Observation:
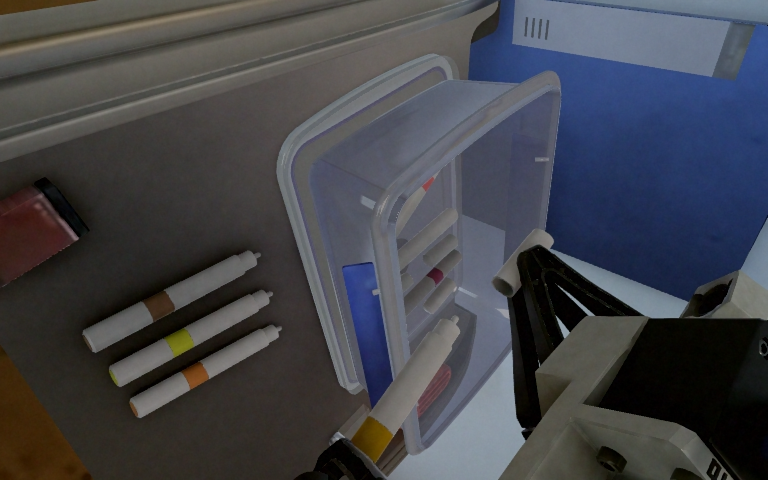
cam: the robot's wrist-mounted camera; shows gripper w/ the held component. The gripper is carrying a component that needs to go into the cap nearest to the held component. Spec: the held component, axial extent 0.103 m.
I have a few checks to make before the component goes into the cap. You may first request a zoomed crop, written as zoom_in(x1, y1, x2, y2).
zoom_in(360, 210, 540, 390)
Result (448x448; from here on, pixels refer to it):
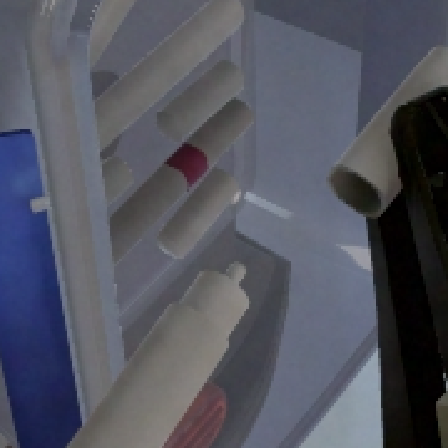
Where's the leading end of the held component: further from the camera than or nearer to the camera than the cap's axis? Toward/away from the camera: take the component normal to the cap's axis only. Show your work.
Leading end at (241, 264), cap at (356, 191)
Gap along the axis ≈ 28.2 mm
Pushed straight in, it lands at (327, 161)
Its miss has a component of 6.3 px nearer to the camera
Scale that way ≈ 2.6 px/mm
Offset = 6.3 / 2.6 = 2.4 mm
=> nearer
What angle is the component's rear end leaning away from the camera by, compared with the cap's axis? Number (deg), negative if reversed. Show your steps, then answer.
If it were straight, the component would be seen about 66° from end-on
It's seen about 62° from end-on
Its rear end leans 66 - 62 = 4° nearer to the camera, so its leading end points further from the camera
=> -4
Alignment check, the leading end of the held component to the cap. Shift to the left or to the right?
right
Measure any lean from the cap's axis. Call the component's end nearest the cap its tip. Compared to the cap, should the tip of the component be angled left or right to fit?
Right.
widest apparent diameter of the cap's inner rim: 59 px
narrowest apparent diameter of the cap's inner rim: 28 px
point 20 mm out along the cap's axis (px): (297, 265)
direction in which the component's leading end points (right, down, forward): [0.58, -0.65, 0.50]
